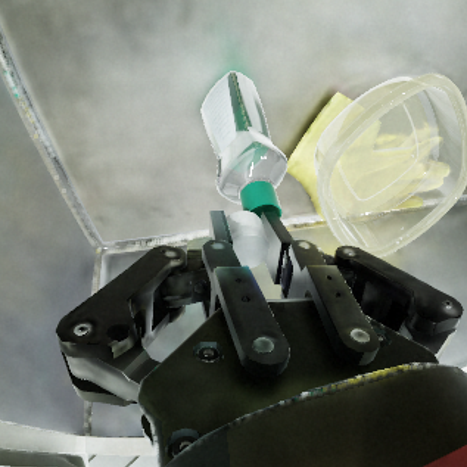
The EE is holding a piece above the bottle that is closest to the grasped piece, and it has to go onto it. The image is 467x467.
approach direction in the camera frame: [-0.06, -0.78, 0.62]
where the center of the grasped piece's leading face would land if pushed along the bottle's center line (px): (239, 221)
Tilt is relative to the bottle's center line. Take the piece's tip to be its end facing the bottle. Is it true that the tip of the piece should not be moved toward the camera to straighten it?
No
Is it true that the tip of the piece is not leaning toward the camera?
Yes
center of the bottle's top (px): (263, 216)
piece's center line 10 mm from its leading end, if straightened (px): (244, 244)
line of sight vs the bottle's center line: 53°
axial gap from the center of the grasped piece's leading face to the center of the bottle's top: 4.9 mm
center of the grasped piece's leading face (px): (240, 228)
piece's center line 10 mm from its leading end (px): (244, 241)
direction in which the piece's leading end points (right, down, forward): [-0.03, -0.63, 0.78]
